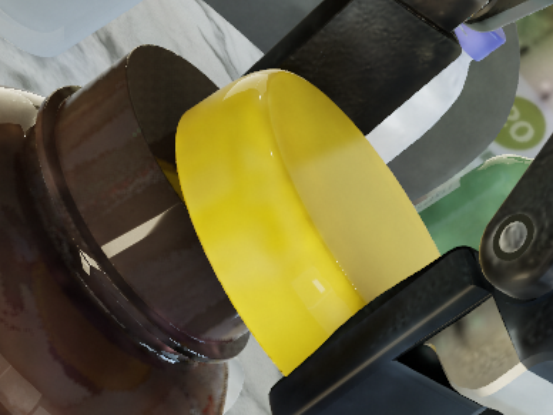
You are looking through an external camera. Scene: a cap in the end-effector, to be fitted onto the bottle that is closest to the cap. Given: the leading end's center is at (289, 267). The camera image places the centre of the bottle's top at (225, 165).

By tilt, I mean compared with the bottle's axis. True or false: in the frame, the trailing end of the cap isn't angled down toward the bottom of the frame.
False

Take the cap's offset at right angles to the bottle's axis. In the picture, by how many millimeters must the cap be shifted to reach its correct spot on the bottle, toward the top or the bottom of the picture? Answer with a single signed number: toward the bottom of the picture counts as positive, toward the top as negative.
-18.8 mm

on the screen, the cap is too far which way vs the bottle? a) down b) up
a

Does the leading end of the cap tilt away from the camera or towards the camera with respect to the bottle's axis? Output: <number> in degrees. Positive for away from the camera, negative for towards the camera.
-0.8

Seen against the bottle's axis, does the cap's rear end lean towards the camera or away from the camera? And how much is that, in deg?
away, 0.8°

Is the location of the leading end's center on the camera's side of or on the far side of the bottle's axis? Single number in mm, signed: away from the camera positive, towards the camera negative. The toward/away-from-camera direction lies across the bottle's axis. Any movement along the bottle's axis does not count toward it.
-18.1

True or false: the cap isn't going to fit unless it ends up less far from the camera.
False

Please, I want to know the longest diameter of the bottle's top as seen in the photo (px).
302 px

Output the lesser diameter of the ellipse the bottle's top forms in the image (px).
102 px

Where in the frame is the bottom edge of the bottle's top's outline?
(311, 292)

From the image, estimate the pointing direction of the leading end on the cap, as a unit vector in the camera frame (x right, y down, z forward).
[-0.77, 0.53, 0.36]

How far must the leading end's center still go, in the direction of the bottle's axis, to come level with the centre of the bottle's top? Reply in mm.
5.9 mm

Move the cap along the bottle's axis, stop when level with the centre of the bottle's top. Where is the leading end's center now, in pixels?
(259, 287)

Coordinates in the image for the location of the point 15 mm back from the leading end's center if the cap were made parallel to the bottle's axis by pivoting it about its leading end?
(369, 215)

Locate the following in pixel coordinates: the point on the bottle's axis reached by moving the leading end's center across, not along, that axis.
(253, 146)
